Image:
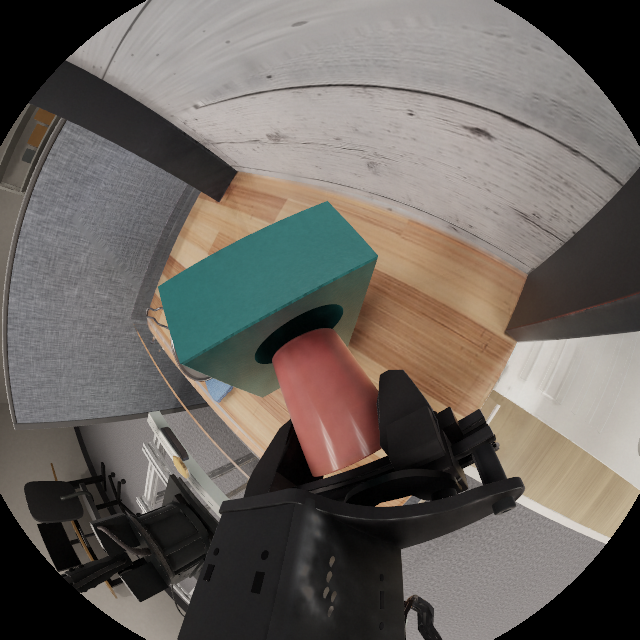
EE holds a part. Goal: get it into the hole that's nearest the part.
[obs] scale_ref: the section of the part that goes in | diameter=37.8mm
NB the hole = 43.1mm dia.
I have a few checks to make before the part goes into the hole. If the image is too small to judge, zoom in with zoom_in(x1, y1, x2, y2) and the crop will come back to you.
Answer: zoom_in(170, 240, 410, 480)
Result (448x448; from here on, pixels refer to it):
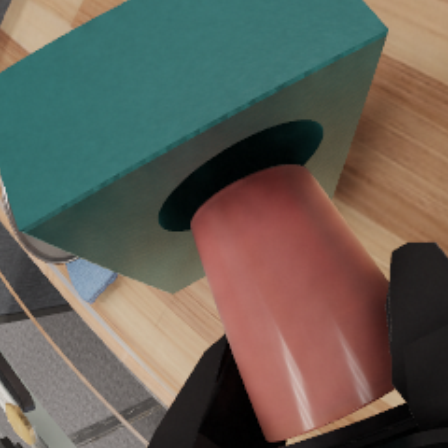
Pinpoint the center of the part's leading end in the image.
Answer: (251, 201)
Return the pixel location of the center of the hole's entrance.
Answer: (243, 180)
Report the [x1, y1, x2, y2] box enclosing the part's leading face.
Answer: [189, 162, 309, 234]
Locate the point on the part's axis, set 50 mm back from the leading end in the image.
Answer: (346, 386)
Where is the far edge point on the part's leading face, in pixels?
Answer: (261, 219)
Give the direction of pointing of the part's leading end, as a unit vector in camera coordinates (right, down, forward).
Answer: [-0.44, -0.80, 0.41]
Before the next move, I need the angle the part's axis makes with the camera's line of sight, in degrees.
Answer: 70 degrees
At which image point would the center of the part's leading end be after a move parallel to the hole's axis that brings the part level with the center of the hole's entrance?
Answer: (246, 194)
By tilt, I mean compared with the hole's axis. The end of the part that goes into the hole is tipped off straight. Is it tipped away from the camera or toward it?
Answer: away
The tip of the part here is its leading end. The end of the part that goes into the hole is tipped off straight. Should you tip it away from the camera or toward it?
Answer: toward
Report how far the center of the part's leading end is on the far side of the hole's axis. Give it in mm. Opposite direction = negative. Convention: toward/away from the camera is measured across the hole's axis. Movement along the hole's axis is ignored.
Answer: 10
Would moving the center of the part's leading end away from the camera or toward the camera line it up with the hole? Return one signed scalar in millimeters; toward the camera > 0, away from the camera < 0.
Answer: 10
